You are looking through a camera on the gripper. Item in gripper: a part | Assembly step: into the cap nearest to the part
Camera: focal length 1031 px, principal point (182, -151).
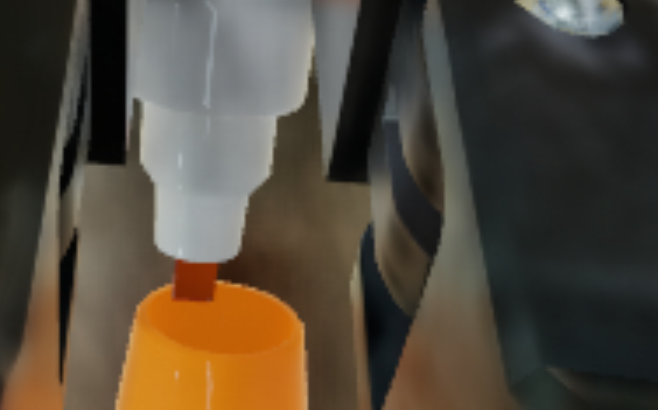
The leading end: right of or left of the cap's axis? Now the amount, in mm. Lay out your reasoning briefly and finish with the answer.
Leading end at (190, 309), cap at (220, 317)
Gap along the axis ≈ 1.3 mm
Pushed straight in, it lands at (189, 324)
Its miss has a component of 30.1 px left
Scale that way ≈ 11.42 px/mm
Offset = 30.1 / 11.42 = 2.6 mm
Answer: 2.6 mm left

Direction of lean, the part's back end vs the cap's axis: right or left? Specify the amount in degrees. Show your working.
Leading end at (190, 309)
20 mm back along its center line: (211, 80)
If it were straight, that would be at (211, 80)
The difference has a component of 0.6 px right
At about 11.57 px/mm, that's 0.6 / 11.57 = 0.1 mm
Its back end leans asin(0.1 / 20) = 0° that way
Answer: 0°

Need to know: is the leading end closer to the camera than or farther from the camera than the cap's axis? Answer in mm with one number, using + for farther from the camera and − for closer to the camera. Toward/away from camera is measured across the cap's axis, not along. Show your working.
Leading end at (190, 309), cap at (220, 317)
Gap along the axis ≈ 1.3 mm
Pushed straight in, it lands at (189, 324)
Its miss has a component of 10.7 px closer to the camera
Scale that way ≈ 5.41 px/mm
Offset = 10.7 / 5.41 = 2.0 mm
Answer: -2.0
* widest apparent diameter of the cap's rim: 145 px
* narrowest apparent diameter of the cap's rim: 68 px
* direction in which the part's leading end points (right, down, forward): [-0.09, 1.00, 0.02]
